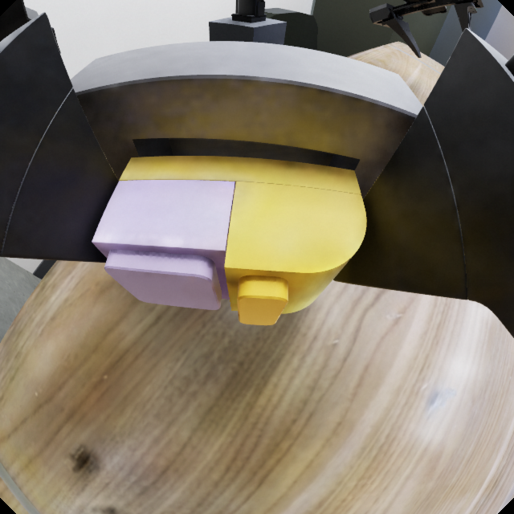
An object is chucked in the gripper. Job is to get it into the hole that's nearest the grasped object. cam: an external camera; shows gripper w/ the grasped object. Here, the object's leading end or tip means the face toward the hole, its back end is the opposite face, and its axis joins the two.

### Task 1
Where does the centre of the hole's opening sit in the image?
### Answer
(241, 180)
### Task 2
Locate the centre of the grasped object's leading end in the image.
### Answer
(239, 195)
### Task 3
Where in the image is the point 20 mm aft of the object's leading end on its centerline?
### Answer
(233, 251)
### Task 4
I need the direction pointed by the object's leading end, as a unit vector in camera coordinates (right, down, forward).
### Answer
[0.05, -0.88, 0.46]
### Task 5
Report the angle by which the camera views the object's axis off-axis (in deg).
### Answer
48 deg
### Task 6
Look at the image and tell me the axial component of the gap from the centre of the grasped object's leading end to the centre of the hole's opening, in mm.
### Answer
4 mm
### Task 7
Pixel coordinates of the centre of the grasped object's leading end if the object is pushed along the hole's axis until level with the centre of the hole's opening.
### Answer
(241, 186)
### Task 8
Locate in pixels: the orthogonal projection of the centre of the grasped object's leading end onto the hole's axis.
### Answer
(240, 189)
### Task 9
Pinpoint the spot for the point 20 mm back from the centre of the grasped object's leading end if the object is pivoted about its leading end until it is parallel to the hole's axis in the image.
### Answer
(230, 253)
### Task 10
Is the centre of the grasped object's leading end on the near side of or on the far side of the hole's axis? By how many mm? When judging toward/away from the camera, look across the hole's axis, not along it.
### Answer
Far side, 3 mm
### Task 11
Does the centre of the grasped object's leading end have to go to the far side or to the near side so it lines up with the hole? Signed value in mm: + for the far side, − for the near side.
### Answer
-3
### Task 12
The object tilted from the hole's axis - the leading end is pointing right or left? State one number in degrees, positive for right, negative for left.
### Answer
-2
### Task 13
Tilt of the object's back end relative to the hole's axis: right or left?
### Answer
Right
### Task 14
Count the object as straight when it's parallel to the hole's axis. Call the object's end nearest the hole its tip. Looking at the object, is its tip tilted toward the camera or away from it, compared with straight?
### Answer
away
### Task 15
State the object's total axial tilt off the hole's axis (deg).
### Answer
5 deg
